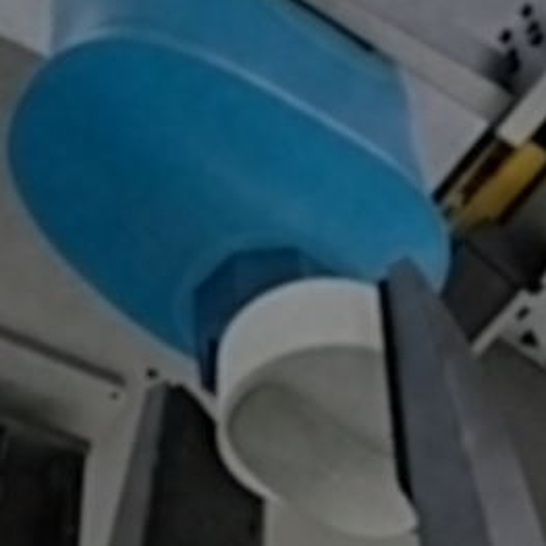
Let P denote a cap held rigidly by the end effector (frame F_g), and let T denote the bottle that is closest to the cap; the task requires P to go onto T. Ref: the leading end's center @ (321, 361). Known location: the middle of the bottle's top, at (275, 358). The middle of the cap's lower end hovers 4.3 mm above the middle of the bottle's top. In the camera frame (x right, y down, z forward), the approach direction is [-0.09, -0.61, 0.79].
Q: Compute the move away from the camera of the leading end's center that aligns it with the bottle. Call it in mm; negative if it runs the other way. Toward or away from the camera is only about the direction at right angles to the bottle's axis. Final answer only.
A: 2.2

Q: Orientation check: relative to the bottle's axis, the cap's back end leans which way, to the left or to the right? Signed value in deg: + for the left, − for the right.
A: 1

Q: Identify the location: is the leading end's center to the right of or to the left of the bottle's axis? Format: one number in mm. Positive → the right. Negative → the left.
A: 7.2

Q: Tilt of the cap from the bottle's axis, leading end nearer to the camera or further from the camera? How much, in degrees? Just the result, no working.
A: 1 deg further

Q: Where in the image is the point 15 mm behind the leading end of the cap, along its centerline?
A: (330, 429)

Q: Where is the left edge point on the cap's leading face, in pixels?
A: (219, 372)

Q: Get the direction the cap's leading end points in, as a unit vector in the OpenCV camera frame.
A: [-0.08, -0.60, 0.80]

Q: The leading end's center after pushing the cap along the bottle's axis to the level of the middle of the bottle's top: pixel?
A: (319, 343)

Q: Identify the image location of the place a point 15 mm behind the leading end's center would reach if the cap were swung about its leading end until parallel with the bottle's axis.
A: (331, 430)
